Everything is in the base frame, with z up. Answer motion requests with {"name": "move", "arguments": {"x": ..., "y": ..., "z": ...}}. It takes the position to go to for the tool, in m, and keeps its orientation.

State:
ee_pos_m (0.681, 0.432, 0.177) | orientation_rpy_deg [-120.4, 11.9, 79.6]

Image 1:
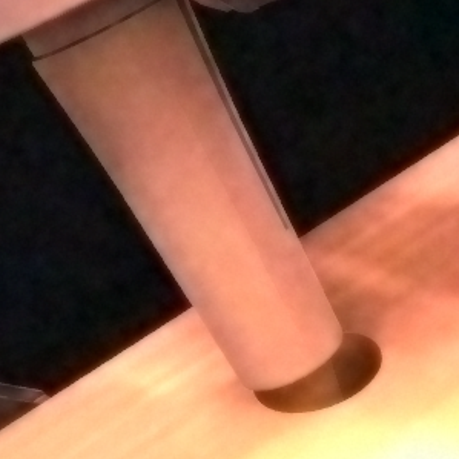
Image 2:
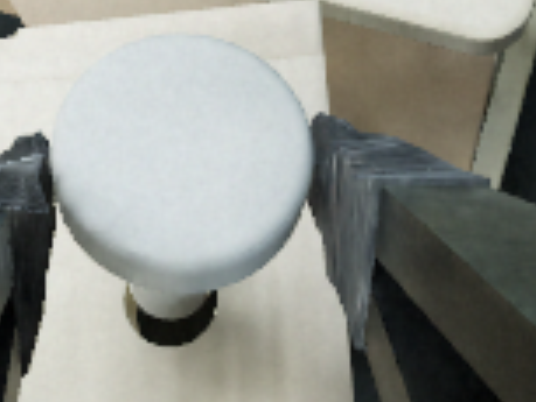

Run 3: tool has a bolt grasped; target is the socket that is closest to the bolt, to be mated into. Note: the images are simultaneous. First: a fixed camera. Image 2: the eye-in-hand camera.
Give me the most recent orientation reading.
[-120.4, 11.9, 79.6]
